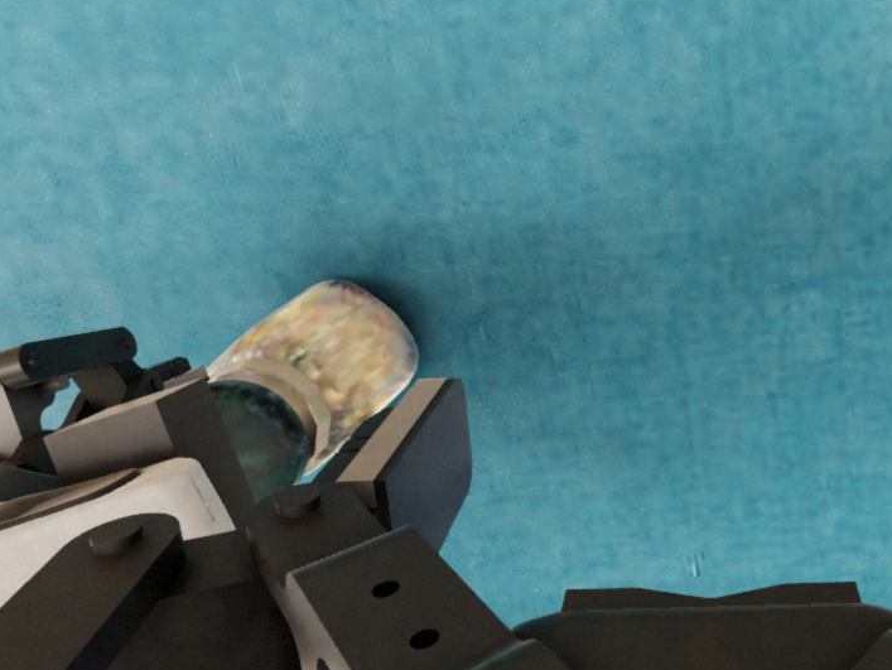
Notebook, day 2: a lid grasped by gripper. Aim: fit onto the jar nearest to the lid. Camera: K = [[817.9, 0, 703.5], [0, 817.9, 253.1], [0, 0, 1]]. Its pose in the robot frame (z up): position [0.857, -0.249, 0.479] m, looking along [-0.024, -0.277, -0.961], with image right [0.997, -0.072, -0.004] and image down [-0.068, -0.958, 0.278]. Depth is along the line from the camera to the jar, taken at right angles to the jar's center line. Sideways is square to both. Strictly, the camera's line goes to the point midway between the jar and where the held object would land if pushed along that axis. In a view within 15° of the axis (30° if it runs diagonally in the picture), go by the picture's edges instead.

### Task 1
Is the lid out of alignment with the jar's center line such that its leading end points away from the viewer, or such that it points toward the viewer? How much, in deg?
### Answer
13.7° away

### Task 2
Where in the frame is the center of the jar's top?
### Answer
(254, 427)

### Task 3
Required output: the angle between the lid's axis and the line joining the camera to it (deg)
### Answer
27.7

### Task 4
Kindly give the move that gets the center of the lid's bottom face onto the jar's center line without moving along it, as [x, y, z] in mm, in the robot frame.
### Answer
[-1.3, 0.5, 0.0]

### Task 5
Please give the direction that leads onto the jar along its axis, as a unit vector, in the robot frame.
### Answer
[0.00, 0.00, -1.00]

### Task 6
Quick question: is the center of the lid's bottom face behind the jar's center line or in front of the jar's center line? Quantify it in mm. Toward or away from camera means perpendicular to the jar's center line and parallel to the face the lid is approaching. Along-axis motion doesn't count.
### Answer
1 mm in front

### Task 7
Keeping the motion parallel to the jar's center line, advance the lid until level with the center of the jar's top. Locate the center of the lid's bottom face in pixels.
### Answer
(257, 428)

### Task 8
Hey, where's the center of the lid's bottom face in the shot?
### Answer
(227, 455)

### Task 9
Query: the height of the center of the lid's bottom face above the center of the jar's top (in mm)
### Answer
24

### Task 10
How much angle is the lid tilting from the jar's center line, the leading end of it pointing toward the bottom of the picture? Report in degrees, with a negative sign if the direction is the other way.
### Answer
3.2

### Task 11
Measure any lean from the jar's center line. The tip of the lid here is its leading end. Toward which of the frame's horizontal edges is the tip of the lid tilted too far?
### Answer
Toward the bottom edge

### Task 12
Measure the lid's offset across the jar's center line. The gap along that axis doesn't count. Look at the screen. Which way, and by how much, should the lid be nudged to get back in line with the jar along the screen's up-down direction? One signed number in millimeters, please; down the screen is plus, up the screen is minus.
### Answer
-1 mm

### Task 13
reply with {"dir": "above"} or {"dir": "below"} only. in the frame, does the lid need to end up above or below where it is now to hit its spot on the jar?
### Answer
{"dir": "above"}

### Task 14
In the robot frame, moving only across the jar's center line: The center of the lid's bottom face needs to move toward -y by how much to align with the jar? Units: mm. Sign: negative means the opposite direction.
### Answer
-1
